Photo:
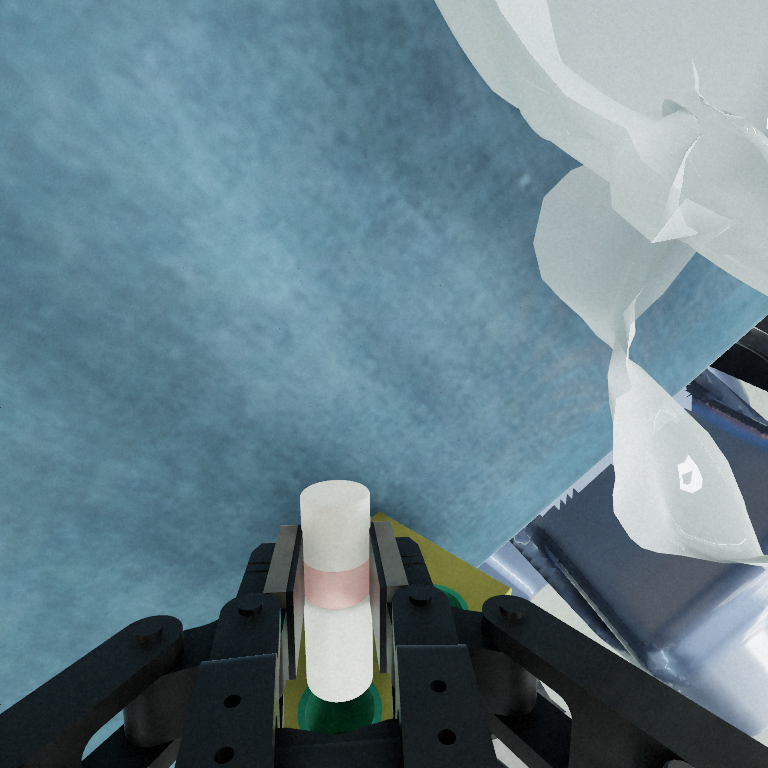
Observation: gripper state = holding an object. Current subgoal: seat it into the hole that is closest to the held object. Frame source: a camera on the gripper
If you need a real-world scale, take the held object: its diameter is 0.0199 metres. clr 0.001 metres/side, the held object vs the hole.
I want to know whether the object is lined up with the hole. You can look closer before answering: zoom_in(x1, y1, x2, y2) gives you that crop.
zoom_in(120, 388, 500, 768)
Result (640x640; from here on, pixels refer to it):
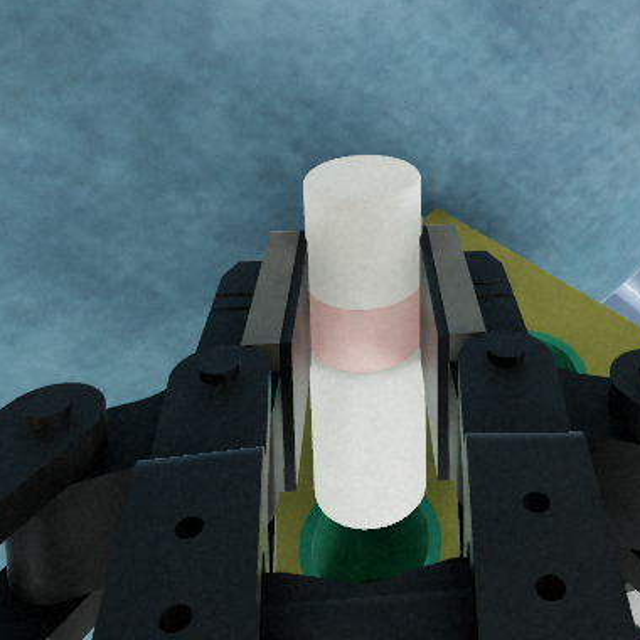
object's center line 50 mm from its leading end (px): [363, 230]
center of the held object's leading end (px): [370, 488]
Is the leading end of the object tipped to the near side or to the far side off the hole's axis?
near side
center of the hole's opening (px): [370, 539]
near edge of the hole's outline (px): [373, 602]
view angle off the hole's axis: 33°
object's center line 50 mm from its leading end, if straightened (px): [362, 274]
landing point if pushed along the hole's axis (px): [373, 538]
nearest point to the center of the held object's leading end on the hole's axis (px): [368, 489]
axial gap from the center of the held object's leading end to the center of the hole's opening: 14 mm
